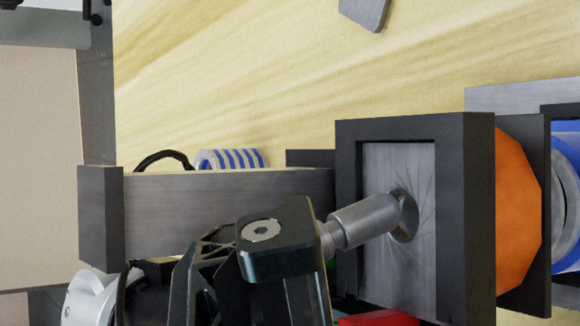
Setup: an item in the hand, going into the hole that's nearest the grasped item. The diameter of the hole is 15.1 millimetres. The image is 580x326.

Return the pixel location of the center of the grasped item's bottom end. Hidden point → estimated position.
(392, 208)

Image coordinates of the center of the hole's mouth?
(400, 215)

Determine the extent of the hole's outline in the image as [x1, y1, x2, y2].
[383, 189, 417, 242]

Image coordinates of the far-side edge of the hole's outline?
(383, 216)

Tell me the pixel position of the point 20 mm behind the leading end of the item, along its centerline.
(337, 232)

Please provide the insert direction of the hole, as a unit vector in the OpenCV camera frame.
[0.86, -0.03, 0.52]

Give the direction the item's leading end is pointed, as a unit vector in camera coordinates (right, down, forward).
[0.86, -0.33, 0.39]

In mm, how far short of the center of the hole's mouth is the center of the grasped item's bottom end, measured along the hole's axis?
2.3 mm

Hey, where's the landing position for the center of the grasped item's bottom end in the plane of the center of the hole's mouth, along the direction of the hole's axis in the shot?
(398, 207)

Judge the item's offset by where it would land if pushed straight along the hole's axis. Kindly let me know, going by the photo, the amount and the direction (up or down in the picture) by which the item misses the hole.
Up, 2.4 mm

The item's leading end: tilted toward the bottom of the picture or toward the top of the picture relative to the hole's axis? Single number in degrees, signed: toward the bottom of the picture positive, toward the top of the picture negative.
-17

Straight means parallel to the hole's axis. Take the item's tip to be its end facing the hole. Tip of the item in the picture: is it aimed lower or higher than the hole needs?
higher

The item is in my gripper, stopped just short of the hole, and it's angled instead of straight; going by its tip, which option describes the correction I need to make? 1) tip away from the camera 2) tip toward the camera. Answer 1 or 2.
1

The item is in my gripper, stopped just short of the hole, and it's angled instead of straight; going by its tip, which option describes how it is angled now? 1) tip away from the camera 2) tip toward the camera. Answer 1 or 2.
2
